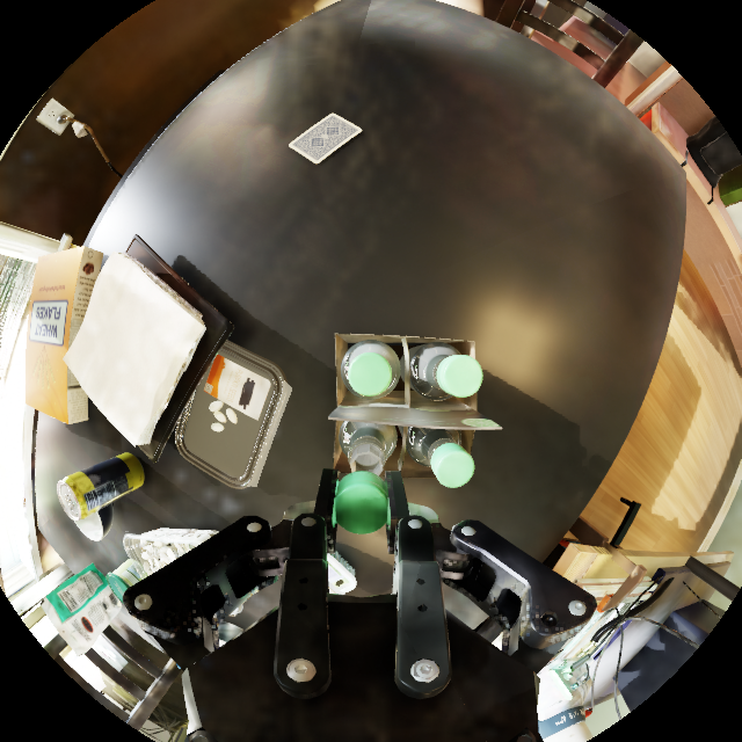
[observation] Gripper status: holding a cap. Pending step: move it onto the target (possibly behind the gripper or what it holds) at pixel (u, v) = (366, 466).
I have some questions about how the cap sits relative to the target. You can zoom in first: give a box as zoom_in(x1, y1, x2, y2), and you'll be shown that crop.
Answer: zoom_in(310, 440, 430, 560)
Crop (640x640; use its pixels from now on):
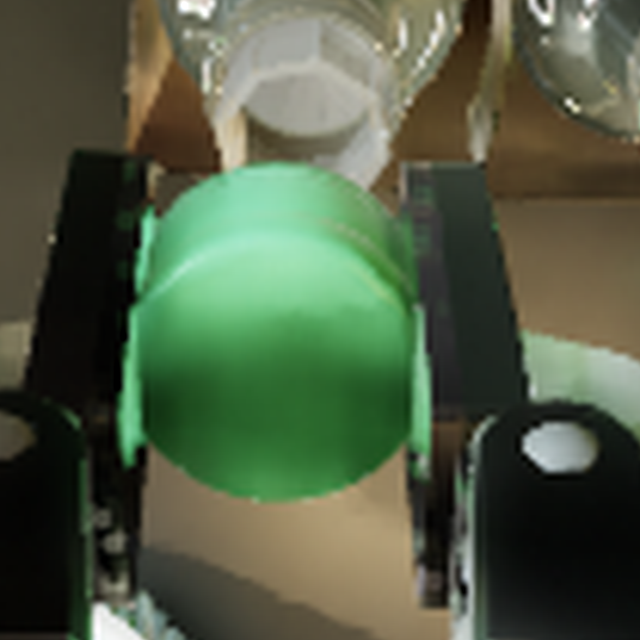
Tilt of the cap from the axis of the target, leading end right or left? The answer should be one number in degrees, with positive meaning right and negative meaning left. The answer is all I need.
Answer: -1
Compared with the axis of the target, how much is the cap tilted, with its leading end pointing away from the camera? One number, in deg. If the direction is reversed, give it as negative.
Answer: 3
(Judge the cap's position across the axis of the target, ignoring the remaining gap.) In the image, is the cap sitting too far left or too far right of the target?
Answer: Left
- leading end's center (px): (278, 288)
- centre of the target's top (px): (302, 141)
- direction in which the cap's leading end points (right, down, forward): [-0.02, 0.01, 1.00]
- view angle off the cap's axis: 23 degrees
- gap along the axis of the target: 38 mm
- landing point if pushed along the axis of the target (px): (289, 140)
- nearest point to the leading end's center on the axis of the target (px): (295, 289)
